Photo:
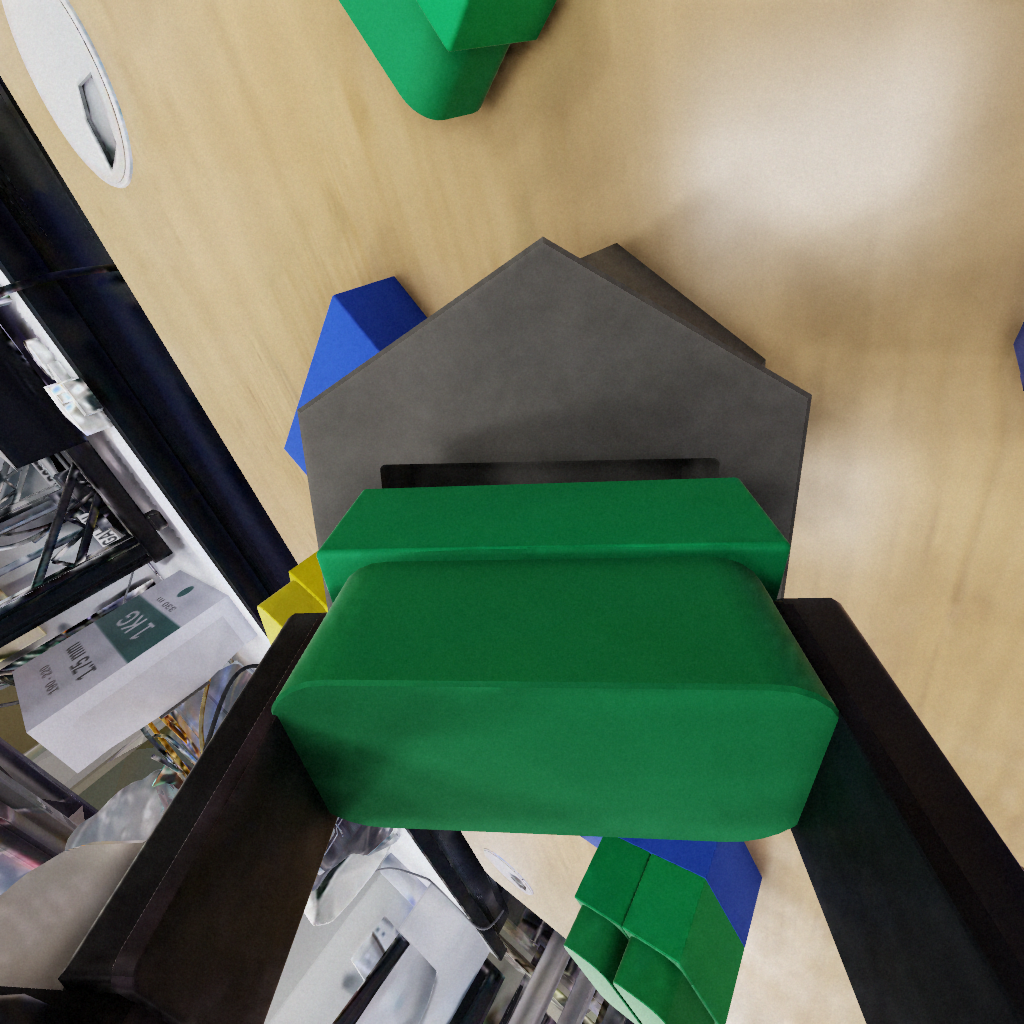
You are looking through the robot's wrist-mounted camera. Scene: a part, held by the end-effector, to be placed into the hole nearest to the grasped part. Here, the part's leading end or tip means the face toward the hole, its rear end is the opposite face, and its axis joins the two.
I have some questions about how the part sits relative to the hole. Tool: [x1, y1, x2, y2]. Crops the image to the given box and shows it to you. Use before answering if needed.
[310, 310, 880, 880]
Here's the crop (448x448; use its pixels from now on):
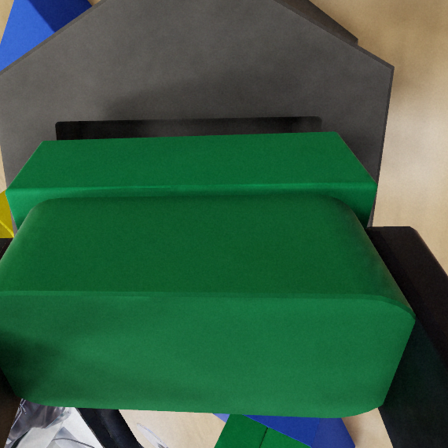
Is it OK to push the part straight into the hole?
No. Tilt the part's rear end 14° nearer to the camera, pivoting on its leading end. Then slide it straight in.
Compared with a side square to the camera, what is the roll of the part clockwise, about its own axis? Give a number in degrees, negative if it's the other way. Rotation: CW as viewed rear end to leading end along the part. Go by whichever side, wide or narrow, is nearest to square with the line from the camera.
-3
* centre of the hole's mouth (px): (185, 183)
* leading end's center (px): (186, 195)
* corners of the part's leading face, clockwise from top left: (39, 140), (339, 130), (317, 245), (67, 246)
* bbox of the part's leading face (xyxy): [39, 130, 339, 246]
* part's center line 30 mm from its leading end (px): (184, 304)
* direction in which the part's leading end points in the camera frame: [0.07, -0.50, 0.86]
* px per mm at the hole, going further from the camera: 3.7
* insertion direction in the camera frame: [0.06, -0.27, 0.96]
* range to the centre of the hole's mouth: 9.6 cm
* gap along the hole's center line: 9.6 mm
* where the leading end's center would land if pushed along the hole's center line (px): (185, 182)
